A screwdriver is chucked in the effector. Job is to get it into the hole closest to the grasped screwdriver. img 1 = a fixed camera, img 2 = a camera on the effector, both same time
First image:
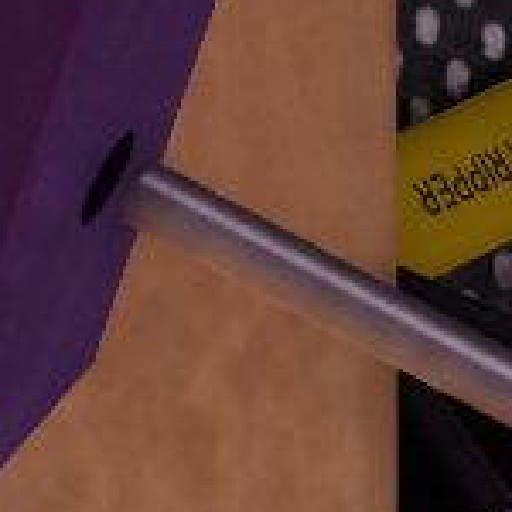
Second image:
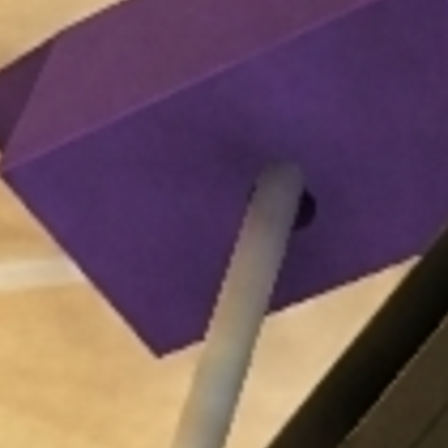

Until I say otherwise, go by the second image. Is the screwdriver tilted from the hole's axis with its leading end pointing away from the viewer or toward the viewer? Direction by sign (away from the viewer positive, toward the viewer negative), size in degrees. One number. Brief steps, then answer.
Leading end at (284, 173)
30 mm back along its center line: (224, 366)
If it were straight, that would be at (221, 371)
The difference has a component of 5.9 px toward the viewer
At about 7.62 px/mm, that's 5.9 / 7.62 = 0.8 mm
Its tail end leans asin(0.8 / 30) = 2° that way, so its leading end points away from the viewer
=> 2
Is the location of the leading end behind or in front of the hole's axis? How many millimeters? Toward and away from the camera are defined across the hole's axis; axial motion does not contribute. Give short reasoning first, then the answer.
The second image: leading end at (284, 173), hole at (282, 204)
The first image: leading end at (129, 185), hole at (107, 177)
Let g be the gap along the axis, d the offset away from the second image's camera, and s the offset to the right in the second image
s ≈ -0.8 mm
In the second image it looks -3.2 mm out along the axis: 0.65 g + 0.76 d = -3.2
In the first image it looks 1.6 mm out along the axis: 0.98 g + 0.2 d + 0.03 s = 1.6
Solving: g = 3.0 mm, d = -6.8 mm
=> 6.8 mm in front
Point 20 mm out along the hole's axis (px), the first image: (360, 313)
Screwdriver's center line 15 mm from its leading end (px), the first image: (320, 286)
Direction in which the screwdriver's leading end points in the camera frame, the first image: [-0.86, -0.45, 0.24]
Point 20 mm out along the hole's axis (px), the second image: (242, 330)
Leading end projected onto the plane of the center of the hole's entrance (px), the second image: (290, 155)
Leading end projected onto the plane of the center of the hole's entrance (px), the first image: (91, 165)
